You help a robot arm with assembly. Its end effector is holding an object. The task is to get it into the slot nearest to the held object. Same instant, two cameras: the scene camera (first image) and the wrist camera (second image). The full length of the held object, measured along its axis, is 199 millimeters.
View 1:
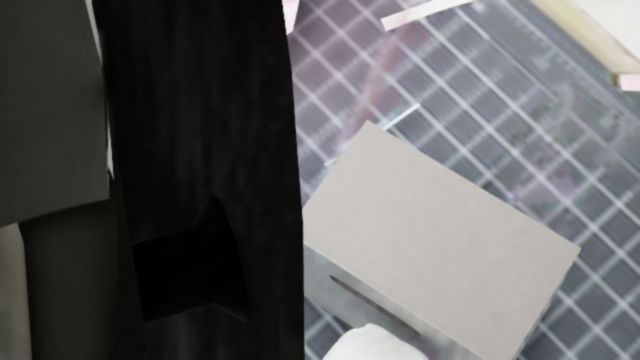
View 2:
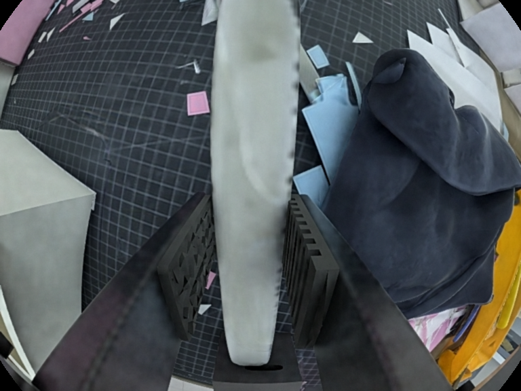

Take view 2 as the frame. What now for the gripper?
Tilt the object's back end 14.9 degrees away from the camera, pivoting on its leading end. Shift the object 9.3 mm right and 0.7 mm away from the camera. Then push it straight in.
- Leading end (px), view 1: (400,339)
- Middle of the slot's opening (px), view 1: (374,305)
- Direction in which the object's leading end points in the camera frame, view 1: [0.54, -0.67, 0.51]
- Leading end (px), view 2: (250,364)
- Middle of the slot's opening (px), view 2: (263,367)
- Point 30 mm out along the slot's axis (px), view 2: (266,340)
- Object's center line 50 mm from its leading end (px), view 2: (250,328)
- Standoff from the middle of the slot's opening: 3.5 mm
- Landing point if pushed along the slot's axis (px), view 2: (249,367)
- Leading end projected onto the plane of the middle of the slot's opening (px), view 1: (408,327)
